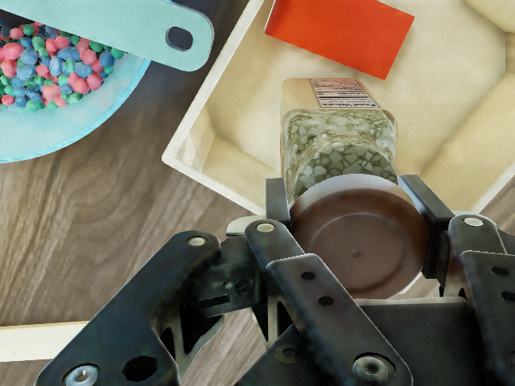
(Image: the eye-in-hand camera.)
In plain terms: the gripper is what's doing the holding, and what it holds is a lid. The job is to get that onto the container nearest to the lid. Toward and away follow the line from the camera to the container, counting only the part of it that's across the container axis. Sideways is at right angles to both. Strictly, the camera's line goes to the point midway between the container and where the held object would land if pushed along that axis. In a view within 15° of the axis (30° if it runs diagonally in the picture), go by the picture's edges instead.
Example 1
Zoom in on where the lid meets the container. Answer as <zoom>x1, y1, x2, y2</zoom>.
<zoom>220, 50, 490, 320</zoom>
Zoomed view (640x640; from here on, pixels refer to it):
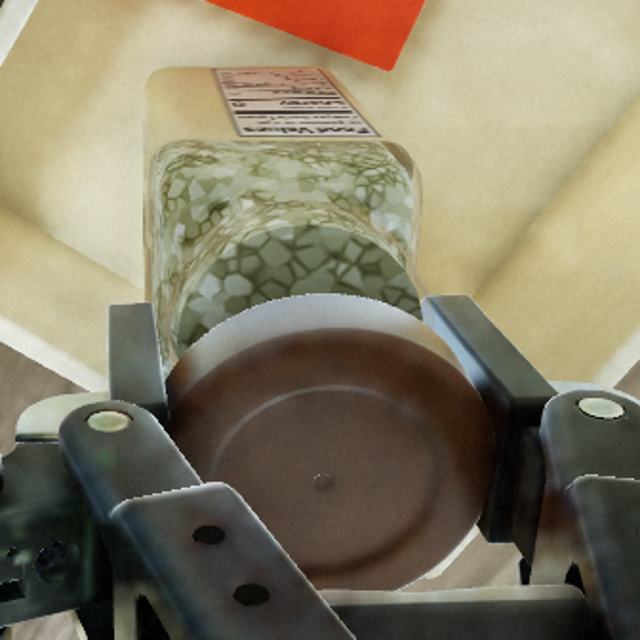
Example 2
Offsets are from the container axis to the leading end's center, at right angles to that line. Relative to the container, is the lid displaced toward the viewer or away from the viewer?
Away from the viewer
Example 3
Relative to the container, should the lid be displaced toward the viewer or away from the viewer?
Toward the viewer
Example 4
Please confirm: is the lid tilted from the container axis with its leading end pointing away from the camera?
no
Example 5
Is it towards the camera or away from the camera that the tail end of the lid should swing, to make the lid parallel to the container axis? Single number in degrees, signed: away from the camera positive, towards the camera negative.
-3.5
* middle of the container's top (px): (300, 344)
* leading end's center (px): (309, 436)
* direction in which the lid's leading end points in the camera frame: [0.02, -0.46, 0.89]
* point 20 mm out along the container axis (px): (326, 411)
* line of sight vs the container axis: 26.0°
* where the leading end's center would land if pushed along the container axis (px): (304, 422)
